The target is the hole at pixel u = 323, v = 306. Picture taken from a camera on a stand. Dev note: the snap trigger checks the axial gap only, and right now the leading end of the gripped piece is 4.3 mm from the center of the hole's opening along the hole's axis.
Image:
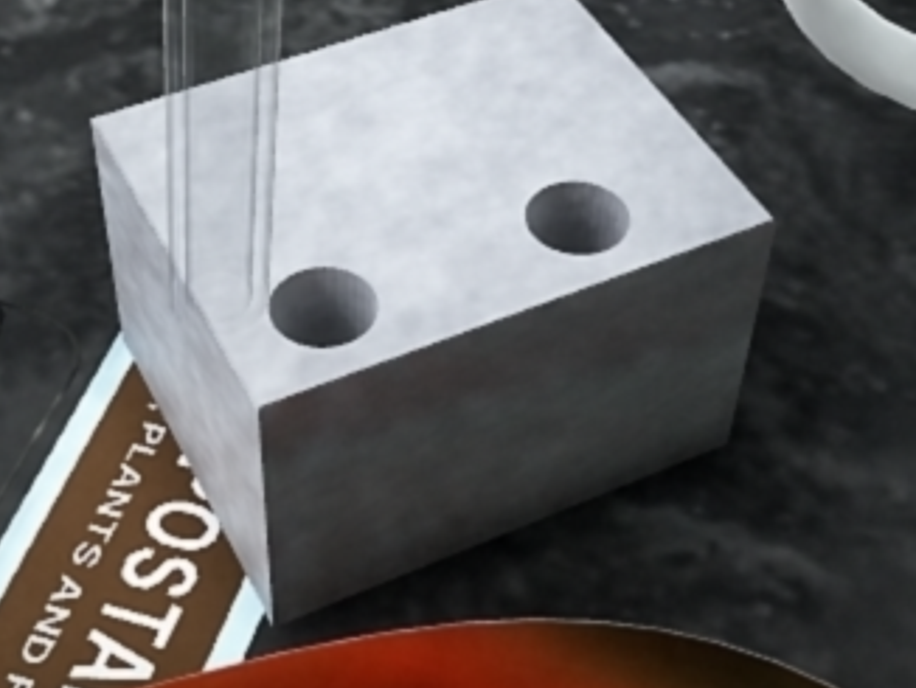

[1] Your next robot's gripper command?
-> Swing the gripped piece's upper end 4° left and 3° away from the camera, pivoting on its bottom. Move the gripped piece 10.4 mm right and 1.7 mm away from the camera. Then slide it straight in.
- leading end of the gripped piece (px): (218, 296)
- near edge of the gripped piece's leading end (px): (219, 335)
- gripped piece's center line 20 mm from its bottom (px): (220, 154)
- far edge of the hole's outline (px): (320, 267)
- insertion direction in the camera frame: [0.00, 0.68, 0.73]
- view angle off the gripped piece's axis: 40°
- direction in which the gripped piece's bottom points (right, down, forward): [-0.07, 0.65, 0.76]
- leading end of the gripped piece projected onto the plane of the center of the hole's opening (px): (221, 325)
